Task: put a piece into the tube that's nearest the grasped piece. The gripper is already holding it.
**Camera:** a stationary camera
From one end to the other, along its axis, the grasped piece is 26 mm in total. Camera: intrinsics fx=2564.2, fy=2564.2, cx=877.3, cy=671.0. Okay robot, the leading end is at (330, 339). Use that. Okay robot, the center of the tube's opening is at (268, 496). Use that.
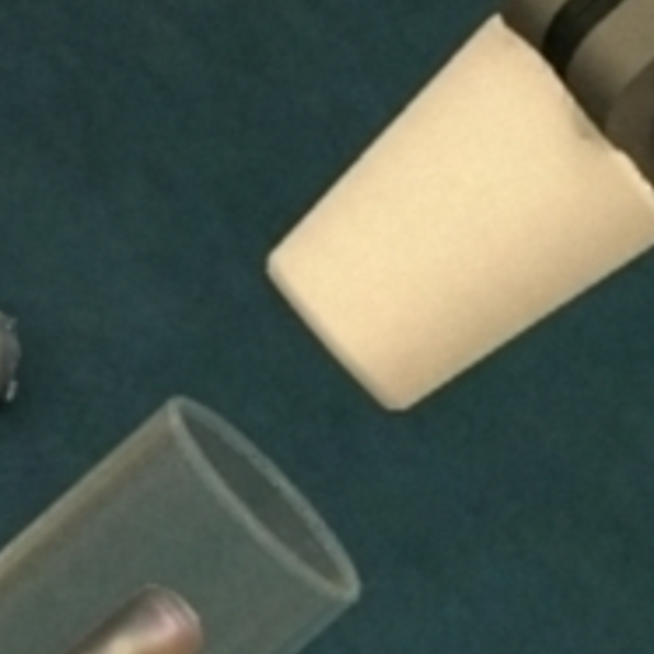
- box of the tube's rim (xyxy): [181, 407, 352, 585]
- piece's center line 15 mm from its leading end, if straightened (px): (474, 208)
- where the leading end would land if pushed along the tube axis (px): (213, 445)
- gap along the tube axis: 12 mm
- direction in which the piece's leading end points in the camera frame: [-0.76, 0.65, 0.00]
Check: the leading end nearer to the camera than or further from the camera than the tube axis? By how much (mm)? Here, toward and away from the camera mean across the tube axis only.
nearer, 2 mm
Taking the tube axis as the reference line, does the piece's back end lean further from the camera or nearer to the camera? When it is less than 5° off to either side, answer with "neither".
neither
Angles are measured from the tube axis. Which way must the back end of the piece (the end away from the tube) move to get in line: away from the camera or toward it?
Toward it
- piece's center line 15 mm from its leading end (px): (479, 213)
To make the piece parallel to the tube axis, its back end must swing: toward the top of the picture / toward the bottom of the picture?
up
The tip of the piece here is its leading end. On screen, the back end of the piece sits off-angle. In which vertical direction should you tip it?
Up
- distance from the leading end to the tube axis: 6 mm
